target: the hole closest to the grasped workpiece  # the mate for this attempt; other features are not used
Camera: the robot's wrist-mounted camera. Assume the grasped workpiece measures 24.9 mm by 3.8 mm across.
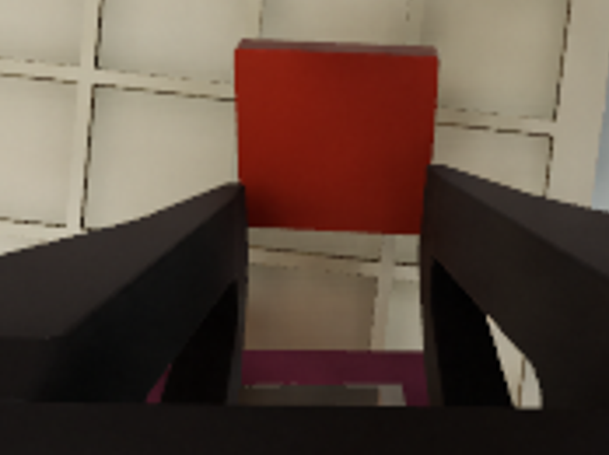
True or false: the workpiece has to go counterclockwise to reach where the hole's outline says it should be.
True.
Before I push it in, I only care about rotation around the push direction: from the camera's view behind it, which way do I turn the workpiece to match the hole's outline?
Counterclockwise
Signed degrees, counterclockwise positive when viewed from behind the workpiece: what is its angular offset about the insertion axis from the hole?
-9
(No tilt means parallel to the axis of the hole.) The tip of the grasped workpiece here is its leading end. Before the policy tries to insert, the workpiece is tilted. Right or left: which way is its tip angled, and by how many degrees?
Right, 3 degrees
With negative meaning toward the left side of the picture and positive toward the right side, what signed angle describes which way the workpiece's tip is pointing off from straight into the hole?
+3°
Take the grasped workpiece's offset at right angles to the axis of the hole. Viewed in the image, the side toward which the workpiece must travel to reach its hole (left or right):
Left
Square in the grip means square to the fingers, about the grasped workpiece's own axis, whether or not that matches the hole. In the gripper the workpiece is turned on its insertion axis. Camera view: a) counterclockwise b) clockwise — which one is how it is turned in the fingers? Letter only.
b
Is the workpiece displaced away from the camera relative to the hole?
Yes
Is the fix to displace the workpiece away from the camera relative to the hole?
No
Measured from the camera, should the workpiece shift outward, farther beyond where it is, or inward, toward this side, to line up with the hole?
Inward
